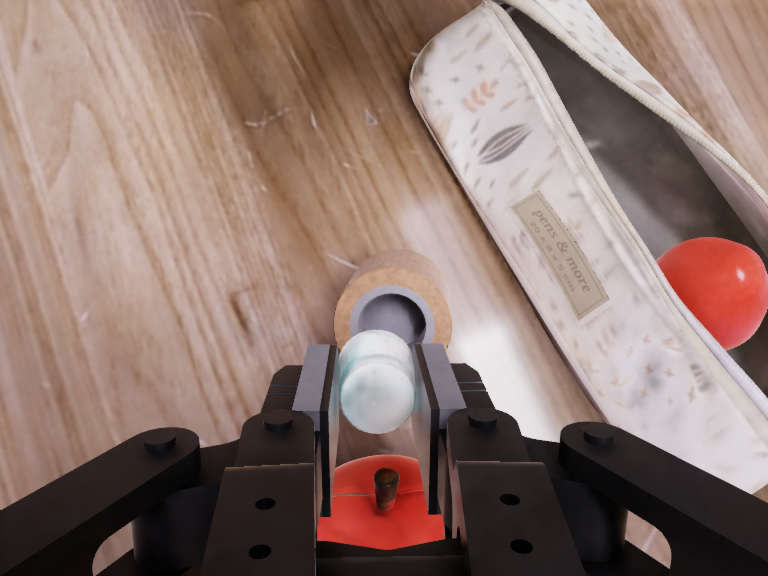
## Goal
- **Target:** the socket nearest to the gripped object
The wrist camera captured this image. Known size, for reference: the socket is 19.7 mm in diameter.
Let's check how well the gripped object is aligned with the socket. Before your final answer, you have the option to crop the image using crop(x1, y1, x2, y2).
crop(250, 270, 460, 480)
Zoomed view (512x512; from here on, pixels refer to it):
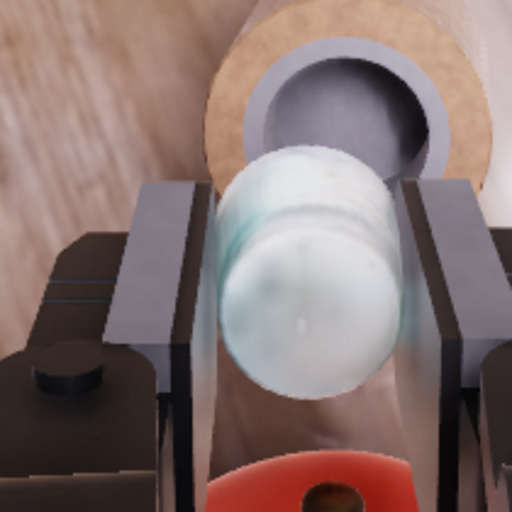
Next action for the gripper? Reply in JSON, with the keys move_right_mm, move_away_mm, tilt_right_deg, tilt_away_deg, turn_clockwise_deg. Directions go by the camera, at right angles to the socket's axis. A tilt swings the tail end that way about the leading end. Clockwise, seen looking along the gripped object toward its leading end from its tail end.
{"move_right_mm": 1.4, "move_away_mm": -0.6, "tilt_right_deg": -7, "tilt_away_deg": 1, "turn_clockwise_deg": 0}
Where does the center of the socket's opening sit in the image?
[345, 138]
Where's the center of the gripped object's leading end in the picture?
[306, 235]
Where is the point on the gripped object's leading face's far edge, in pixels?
[284, 320]
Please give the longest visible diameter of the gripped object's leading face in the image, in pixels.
188 px
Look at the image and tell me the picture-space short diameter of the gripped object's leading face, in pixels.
176 px
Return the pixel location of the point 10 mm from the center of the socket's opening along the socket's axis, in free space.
[339, 163]
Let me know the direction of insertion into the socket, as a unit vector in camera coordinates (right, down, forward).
[0.08, -0.23, 0.97]
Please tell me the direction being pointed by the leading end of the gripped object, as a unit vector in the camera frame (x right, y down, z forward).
[-0.03, -0.24, 0.97]
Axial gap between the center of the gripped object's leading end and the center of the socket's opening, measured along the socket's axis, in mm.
33 mm
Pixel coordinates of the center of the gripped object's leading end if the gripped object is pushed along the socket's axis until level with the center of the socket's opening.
[333, 140]
